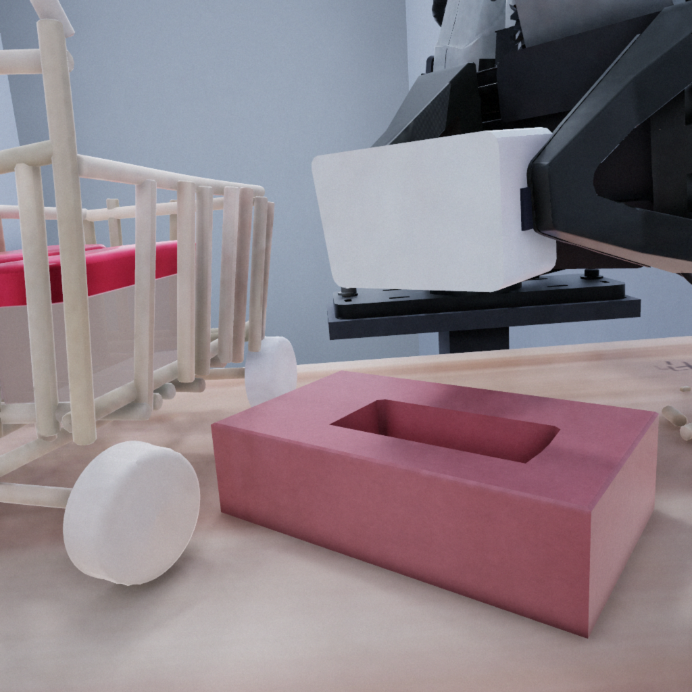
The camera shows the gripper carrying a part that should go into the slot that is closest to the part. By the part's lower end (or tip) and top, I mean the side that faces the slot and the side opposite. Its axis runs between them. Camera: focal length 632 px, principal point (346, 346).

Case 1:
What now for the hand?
Tilt the part's top 2° right and 3° to the far side, pivoting on its lower end. Turn it 9° counterclockwise, as seen from its top. Then push it straight in.
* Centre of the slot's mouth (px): (442, 426)
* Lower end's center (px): (437, 282)
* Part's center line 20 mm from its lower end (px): (431, 194)
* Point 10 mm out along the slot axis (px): (441, 387)
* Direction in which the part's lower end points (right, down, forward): [0.11, 0.96, 0.26]
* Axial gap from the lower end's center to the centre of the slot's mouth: 36 mm
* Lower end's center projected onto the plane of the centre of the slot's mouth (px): (442, 425)
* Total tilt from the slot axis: 4°
